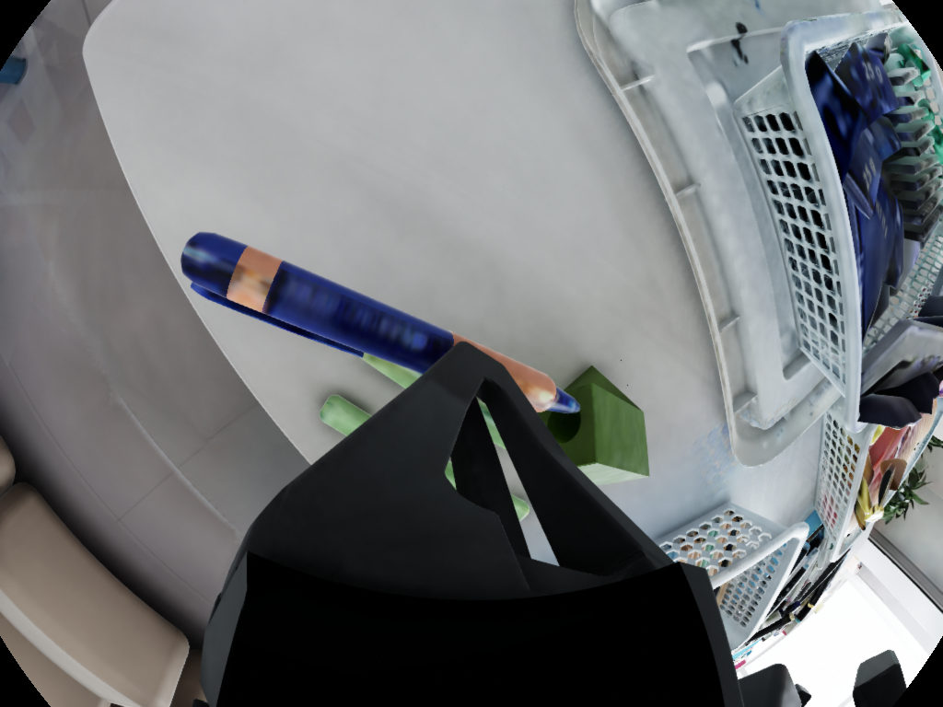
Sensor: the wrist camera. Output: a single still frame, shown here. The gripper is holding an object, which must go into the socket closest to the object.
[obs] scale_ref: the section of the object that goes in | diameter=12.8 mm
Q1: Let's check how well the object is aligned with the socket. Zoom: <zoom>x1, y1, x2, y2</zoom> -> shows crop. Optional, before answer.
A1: <zoom>490, 320, 670, 500</zoom>
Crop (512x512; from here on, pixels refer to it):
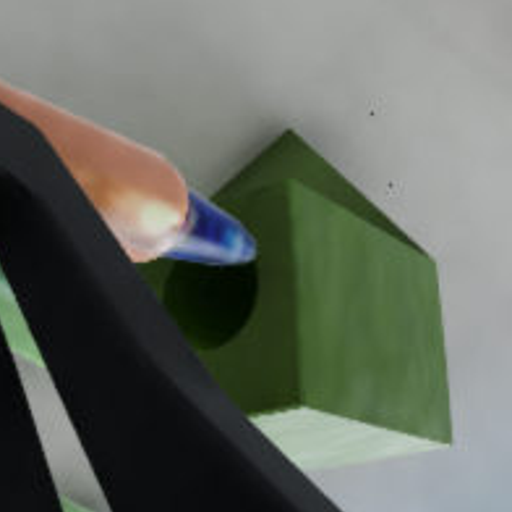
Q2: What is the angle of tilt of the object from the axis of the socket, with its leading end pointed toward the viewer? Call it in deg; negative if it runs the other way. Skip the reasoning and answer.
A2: +6
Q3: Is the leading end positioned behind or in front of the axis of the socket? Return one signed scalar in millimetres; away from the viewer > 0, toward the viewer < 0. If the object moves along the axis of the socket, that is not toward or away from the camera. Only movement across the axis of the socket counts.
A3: -5.1
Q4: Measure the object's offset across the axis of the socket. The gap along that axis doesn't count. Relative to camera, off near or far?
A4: Near
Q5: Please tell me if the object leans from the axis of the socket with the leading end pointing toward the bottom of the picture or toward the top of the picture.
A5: up
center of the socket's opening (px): (208,292)
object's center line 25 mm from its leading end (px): (93,191)
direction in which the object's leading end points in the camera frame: [0.81, 0.33, 0.48]
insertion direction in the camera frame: [0.75, 0.35, 0.56]
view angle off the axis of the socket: 39°
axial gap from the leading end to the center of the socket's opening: 2.8 mm
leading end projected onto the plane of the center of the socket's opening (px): (259,256)
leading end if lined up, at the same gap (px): (195,287)
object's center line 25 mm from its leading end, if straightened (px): (111,188)
